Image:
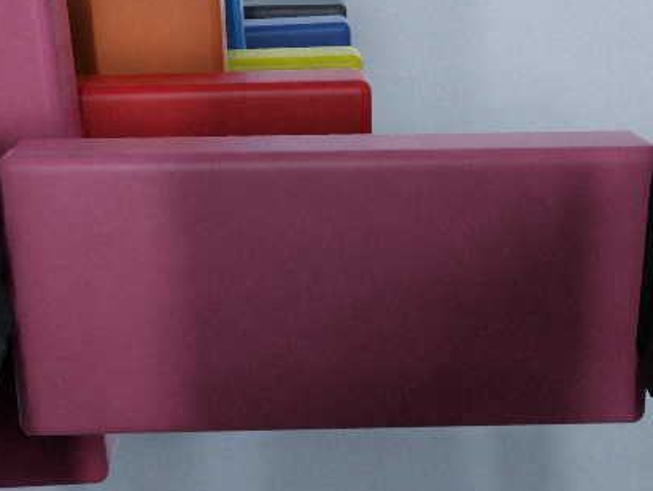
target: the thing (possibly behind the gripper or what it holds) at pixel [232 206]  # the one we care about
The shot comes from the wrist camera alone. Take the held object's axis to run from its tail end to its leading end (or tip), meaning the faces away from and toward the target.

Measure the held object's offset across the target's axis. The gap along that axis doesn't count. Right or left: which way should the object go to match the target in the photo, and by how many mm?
Left, 7.6 mm
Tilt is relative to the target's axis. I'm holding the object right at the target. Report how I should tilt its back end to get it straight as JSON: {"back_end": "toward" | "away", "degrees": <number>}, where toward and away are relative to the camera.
{"back_end": "away", "degrees": 2}
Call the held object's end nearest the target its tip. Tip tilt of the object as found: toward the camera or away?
As found, the tip is tilted 2° away from the camera.
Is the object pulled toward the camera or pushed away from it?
pushed
